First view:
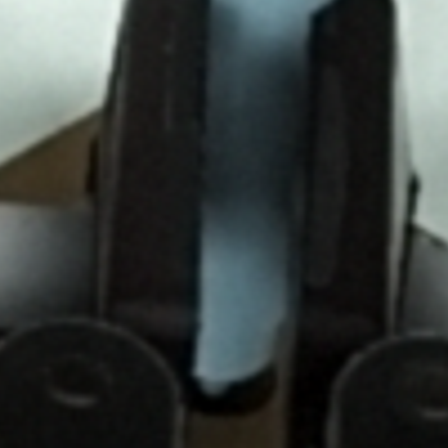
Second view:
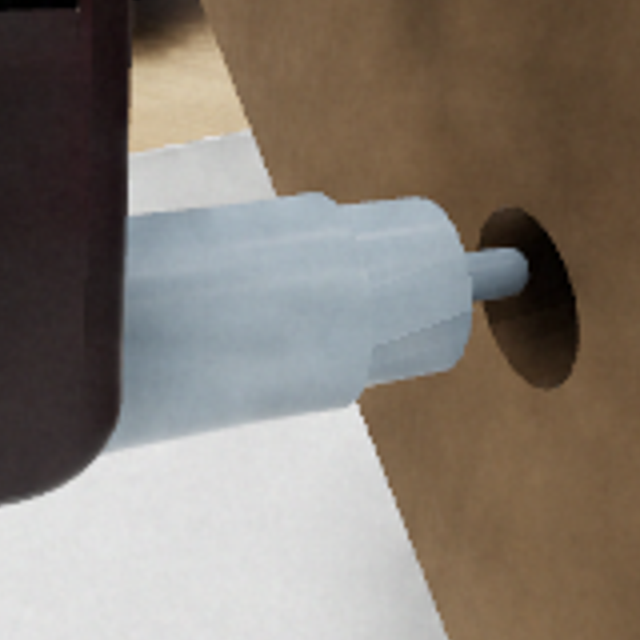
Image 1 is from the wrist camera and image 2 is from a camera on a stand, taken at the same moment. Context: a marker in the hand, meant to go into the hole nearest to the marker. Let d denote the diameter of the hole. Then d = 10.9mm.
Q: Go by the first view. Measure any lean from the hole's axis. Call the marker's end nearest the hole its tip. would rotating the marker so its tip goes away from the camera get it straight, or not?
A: no
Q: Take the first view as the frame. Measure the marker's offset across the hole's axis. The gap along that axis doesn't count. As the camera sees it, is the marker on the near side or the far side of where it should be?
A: the near side
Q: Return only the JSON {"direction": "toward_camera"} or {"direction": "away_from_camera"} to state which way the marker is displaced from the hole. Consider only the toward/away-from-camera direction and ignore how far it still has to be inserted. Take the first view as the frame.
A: {"direction": "toward_camera"}
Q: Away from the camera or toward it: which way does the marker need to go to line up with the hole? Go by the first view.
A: away
